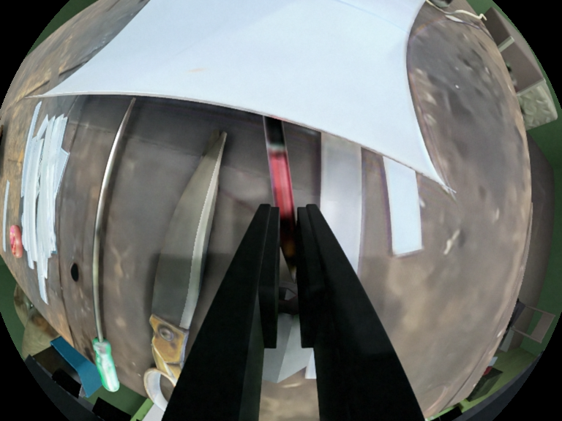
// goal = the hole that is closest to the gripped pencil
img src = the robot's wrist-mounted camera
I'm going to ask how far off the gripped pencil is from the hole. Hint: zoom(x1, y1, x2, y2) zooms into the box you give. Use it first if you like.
zoom(220, 210, 350, 340)
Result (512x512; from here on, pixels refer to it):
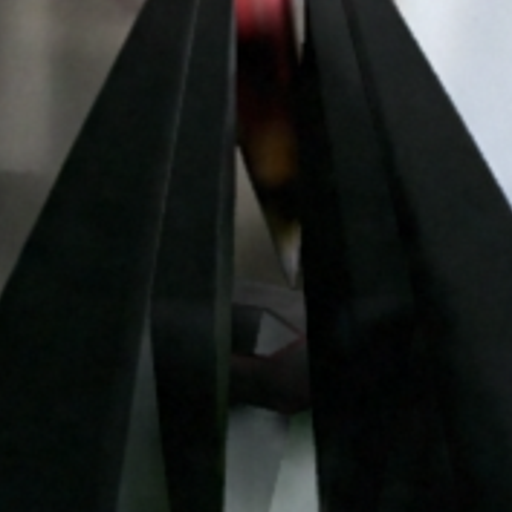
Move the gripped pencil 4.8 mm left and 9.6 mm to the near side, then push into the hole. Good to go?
No. Swing the gripped pencil's rear end 17° right and 6° to the far side, pivoting on its leading end. Then make that move, and slide it straight in.
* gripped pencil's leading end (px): [291, 286]
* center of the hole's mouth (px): [230, 326]
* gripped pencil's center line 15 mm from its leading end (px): [273, 141]
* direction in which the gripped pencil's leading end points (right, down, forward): [0.13, 0.99, 0.04]
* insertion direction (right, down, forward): [-0.18, 0.98, -0.02]
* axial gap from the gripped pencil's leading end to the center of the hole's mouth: 1.6 mm
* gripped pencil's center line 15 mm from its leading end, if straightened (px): [320, 140]
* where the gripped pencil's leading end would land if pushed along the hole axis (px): [288, 301]
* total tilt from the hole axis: 18°
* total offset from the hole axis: 10.7 mm
